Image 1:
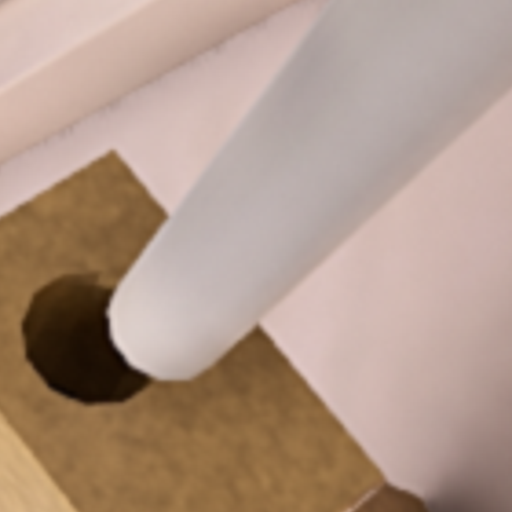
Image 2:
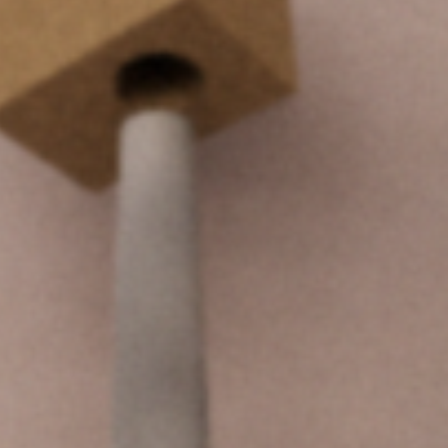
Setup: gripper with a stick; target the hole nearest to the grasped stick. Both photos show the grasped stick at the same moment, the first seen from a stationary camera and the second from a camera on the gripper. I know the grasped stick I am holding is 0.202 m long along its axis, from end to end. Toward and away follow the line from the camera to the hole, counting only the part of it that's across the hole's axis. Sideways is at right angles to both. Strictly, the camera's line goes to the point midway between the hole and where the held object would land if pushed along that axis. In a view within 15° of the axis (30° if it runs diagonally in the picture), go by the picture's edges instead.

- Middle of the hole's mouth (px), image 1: (93, 337)
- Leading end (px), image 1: (165, 325)
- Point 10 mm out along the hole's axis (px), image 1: (128, 271)
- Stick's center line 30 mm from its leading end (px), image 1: (380, 86)
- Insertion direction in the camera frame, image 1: [-0.21, 0.43, 0.88]
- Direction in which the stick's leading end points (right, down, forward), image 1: [-0.32, 0.42, 0.85]
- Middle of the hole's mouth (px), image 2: (159, 83)
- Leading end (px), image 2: (158, 130)
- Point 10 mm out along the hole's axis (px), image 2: (159, 154)
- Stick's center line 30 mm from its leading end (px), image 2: (160, 387)
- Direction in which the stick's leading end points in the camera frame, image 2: [-0.01, -0.97, 0.25]
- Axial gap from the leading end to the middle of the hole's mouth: 3.3 mm
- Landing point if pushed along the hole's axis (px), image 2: (158, 108)
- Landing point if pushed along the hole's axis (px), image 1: (152, 345)
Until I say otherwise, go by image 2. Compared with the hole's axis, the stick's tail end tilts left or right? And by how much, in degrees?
0 degrees
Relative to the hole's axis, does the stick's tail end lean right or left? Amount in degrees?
0 degrees
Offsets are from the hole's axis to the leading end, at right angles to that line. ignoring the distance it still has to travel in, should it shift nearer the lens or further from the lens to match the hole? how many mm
nearer the lens, 4.1 mm
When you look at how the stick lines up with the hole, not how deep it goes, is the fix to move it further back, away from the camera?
No
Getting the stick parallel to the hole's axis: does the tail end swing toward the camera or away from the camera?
Toward
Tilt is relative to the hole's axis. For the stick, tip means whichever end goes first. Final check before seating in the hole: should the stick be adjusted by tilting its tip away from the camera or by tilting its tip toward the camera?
It should be adjusted by tilting its tip 7° away from the camera.
